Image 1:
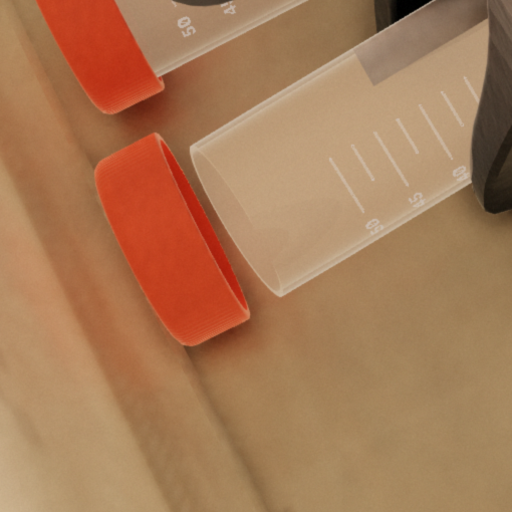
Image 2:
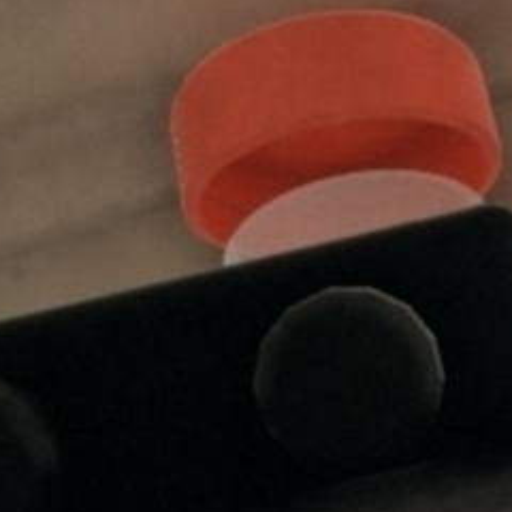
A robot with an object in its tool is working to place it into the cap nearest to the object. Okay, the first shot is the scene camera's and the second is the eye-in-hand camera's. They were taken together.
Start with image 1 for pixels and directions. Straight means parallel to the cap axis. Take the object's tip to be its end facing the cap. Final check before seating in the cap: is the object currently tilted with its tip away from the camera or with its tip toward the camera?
It is tilted with its tip 5.9° away from the camera.
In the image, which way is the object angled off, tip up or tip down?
Tip down
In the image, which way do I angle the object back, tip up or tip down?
Tip up
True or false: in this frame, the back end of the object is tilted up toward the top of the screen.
True
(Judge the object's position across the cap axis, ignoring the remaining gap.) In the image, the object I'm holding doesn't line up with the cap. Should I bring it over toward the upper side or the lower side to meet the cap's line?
upper
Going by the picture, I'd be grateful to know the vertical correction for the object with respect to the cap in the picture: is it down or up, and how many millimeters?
Up, 1.9 mm
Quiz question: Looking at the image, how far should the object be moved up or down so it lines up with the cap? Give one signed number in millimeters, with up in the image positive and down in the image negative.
+1.9 mm
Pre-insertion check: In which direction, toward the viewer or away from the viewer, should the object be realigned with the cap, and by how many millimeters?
Toward the viewer, 3.3 mm
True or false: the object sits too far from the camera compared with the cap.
True
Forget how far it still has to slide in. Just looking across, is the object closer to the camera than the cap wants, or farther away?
farther away
